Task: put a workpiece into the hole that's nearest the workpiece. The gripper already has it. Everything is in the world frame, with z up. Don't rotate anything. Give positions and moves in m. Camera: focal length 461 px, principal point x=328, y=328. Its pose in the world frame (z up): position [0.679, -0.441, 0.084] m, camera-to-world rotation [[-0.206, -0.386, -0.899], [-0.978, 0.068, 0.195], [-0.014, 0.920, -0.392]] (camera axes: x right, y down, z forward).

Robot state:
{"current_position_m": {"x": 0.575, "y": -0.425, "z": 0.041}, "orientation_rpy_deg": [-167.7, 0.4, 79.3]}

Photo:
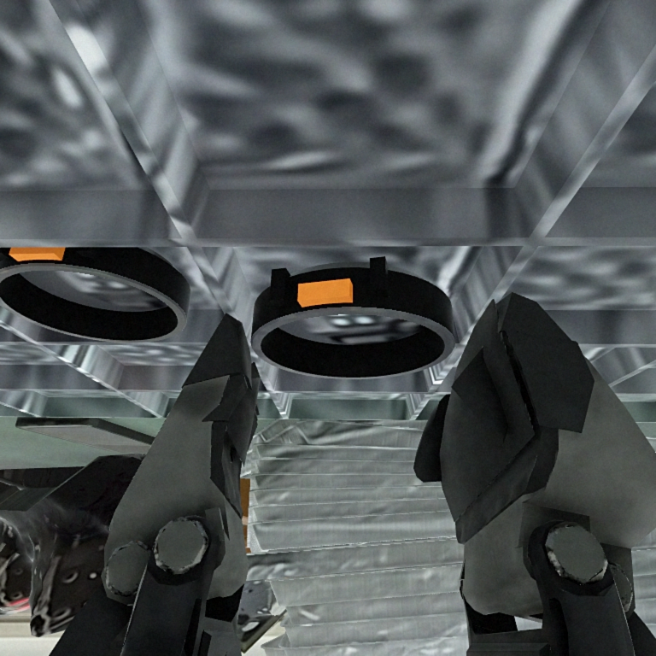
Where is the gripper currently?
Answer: {"x": 0.575, "y": -0.425, "z": 0.041}

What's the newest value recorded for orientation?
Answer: [-167.7, 0.4, 79.3]

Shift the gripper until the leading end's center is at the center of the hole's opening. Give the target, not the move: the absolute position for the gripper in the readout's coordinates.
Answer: {"x": 0.568, "y": -0.425, "z": 0.038}
